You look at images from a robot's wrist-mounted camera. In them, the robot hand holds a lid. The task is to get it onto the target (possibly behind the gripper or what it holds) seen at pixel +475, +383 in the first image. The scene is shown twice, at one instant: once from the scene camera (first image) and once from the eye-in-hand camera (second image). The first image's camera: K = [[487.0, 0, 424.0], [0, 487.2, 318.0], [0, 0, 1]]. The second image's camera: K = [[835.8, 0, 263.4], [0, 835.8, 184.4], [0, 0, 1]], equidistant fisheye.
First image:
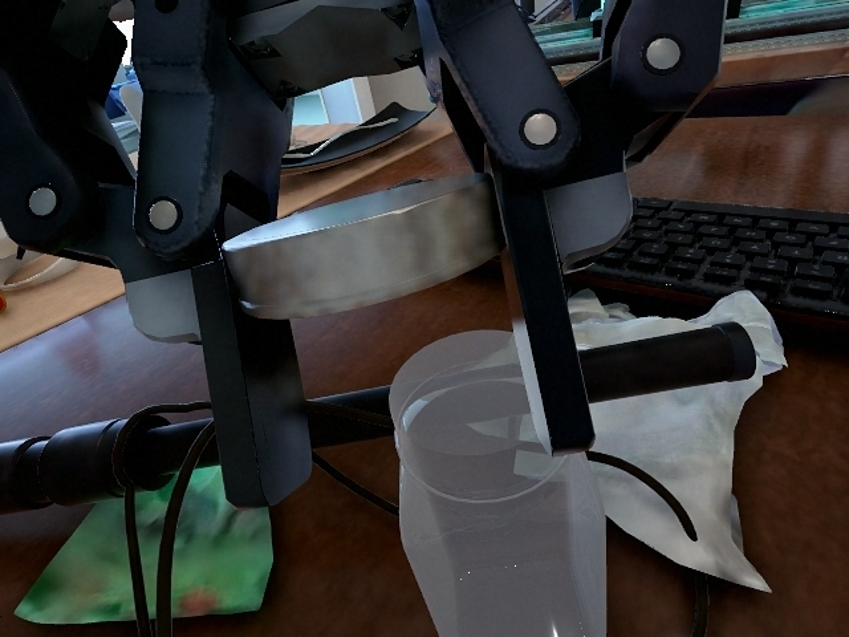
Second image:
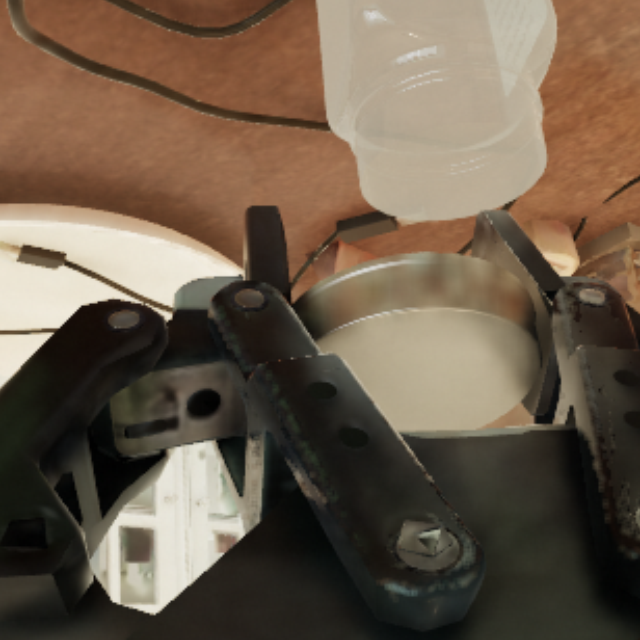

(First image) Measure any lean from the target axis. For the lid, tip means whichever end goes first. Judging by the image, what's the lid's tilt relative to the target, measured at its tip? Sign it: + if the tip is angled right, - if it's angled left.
2°

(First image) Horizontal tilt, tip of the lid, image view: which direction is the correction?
Left

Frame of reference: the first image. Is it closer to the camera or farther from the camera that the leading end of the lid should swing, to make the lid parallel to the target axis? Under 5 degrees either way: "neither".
farther

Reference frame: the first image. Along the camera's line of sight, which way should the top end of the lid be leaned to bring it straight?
Toward the camera

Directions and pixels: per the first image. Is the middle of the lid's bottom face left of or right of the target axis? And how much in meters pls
0.0132 m left

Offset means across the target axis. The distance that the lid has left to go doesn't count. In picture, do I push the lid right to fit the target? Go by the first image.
Yes
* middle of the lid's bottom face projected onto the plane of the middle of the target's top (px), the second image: (386, 181)
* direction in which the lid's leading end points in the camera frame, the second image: [-0.01, -0.70, 0.71]
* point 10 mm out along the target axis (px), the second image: (463, 223)
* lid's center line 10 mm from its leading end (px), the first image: (361, 208)
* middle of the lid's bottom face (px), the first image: (377, 267)
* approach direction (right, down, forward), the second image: [-0.05, -0.87, 0.50]
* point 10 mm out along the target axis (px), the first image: (469, 345)
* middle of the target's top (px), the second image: (454, 177)
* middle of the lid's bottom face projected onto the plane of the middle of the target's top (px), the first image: (412, 398)
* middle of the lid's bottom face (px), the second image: (406, 335)

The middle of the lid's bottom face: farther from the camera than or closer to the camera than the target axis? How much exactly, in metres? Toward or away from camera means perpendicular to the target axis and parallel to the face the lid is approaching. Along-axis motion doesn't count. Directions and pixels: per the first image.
0.0003 m closer
